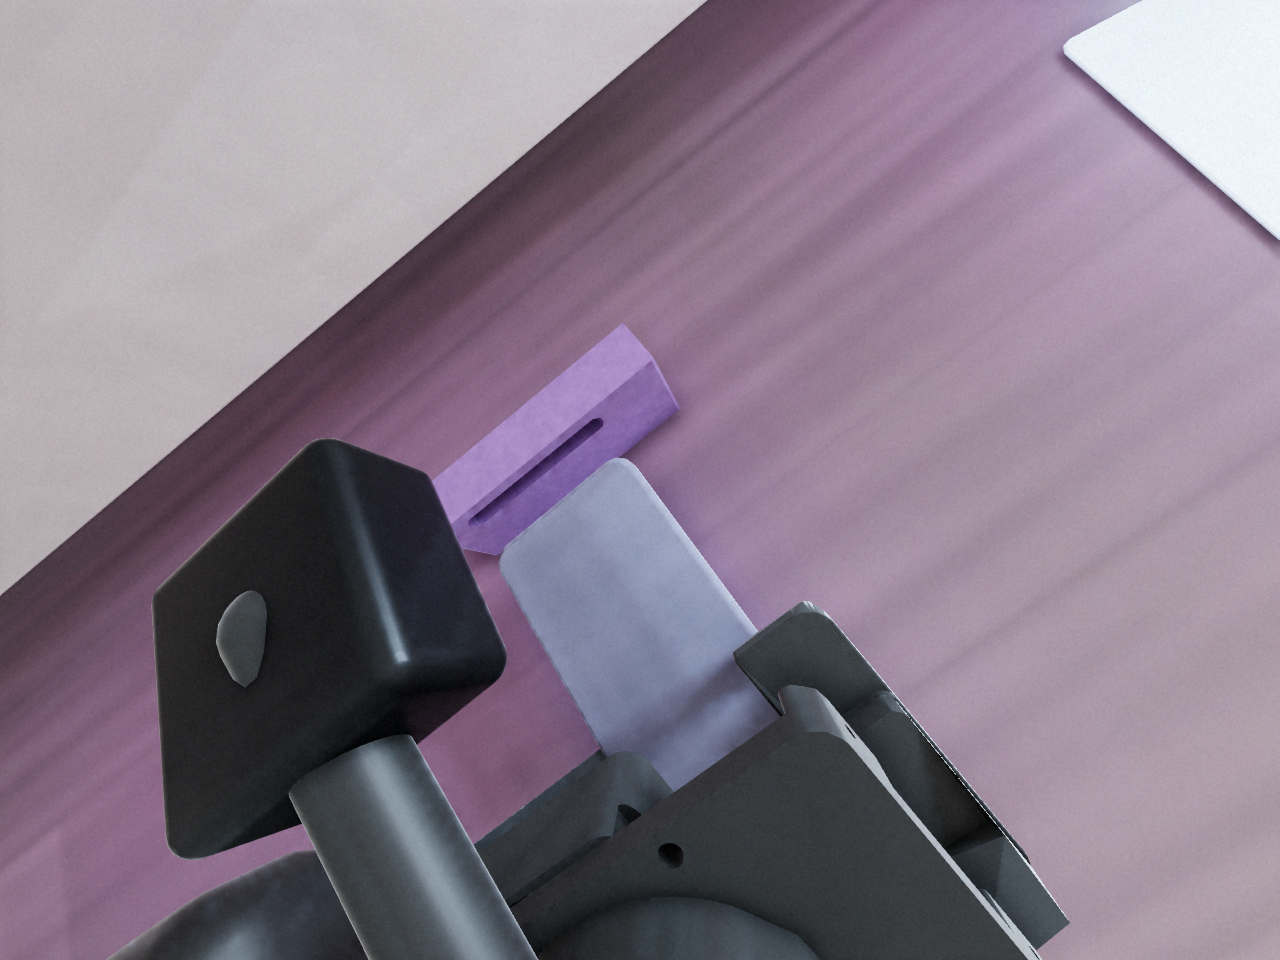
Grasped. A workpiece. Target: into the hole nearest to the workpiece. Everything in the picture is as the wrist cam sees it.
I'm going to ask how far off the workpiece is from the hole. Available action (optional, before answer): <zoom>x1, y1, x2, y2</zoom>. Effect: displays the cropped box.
<zoom>250, 340, 870, 960</zoom>
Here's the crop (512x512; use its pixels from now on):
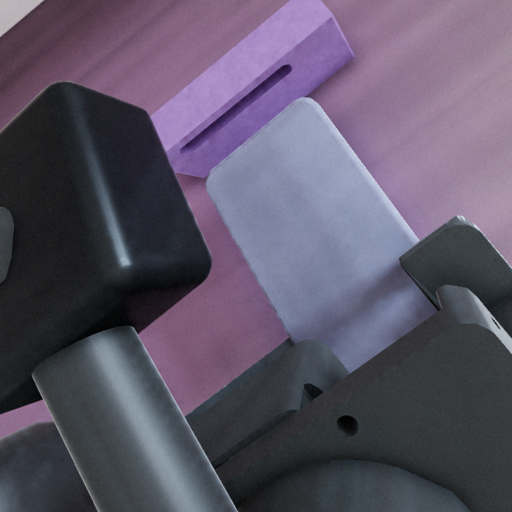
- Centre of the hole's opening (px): (235, 110)
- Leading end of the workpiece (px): (253, 136)
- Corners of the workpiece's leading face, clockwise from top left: (202, 175), (300, 94), (305, 97), (210, 175)
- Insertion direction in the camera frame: [-0.56, -0.74, 0.38]
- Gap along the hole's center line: 18.2 mm
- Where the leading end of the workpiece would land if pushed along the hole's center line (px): (236, 109)
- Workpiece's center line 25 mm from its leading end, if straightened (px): (279, 176)

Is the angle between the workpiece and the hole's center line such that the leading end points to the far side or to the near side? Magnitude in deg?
4° to the near side

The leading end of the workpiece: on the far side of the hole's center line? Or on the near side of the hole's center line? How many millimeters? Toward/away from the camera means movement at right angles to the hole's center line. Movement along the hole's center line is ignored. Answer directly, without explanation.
0.1 mm to the near side

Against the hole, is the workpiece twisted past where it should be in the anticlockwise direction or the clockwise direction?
anticlockwise

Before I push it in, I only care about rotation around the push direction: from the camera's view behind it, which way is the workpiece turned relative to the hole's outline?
Counterclockwise
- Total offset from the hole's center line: 0.3 mm
